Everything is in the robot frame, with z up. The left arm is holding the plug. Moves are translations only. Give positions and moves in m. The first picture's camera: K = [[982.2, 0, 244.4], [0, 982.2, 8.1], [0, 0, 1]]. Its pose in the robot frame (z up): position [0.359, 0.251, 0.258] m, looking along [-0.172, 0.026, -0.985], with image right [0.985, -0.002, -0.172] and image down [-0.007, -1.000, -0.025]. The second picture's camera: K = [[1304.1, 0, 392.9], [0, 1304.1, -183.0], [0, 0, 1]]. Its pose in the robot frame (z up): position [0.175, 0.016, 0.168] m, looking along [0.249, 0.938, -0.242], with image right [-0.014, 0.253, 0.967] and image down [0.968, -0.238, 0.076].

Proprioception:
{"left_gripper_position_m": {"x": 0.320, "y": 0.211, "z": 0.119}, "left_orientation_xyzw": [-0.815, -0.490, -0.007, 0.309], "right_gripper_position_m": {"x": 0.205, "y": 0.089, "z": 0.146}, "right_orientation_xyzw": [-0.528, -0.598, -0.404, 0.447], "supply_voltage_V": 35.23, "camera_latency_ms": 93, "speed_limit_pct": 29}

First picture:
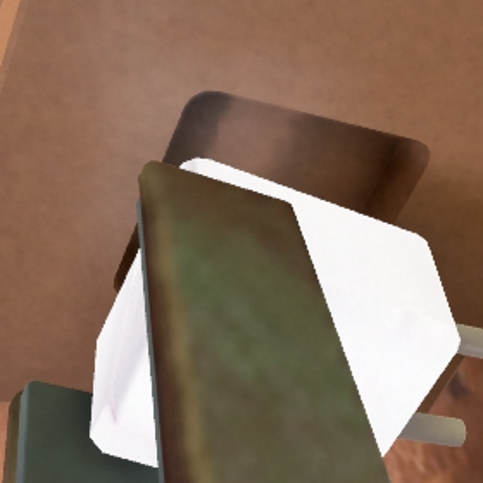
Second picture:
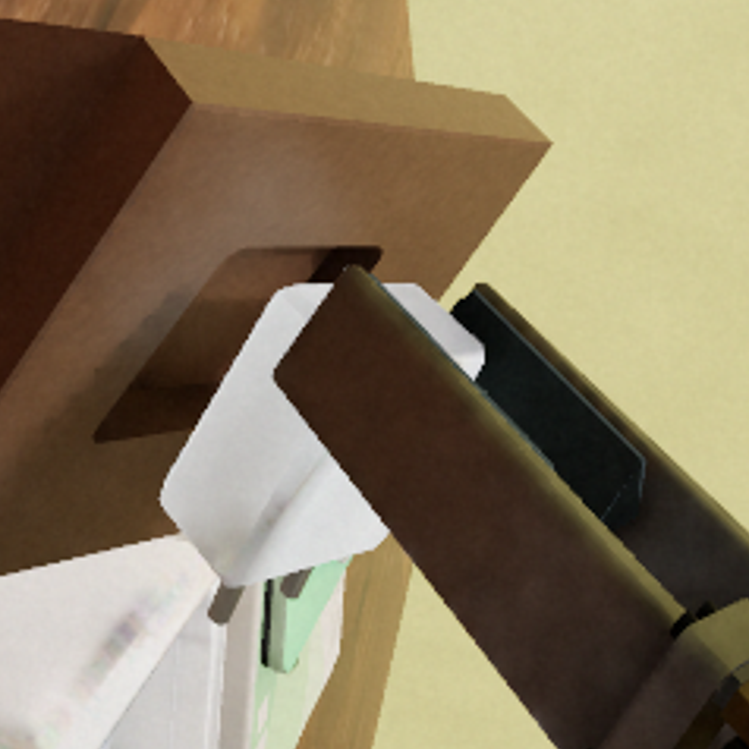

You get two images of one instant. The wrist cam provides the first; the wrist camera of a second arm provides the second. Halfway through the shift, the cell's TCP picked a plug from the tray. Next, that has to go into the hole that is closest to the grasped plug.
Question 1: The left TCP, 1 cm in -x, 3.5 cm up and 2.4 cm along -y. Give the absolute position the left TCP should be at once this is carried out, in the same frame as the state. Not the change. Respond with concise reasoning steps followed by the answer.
Now at {"x": 0.320, "y": 0.211, "z": 0.119}
Move by {"x": -0.010, "y": -0.024, "z": 0.035}
x: 0.320 - 0.010 = 0.310
y: 0.211 - 0.024 = 0.187
z: 0.119 + 0.035 = 0.154
Answer: {"x": 0.310, "y": 0.187, "z": 0.154}
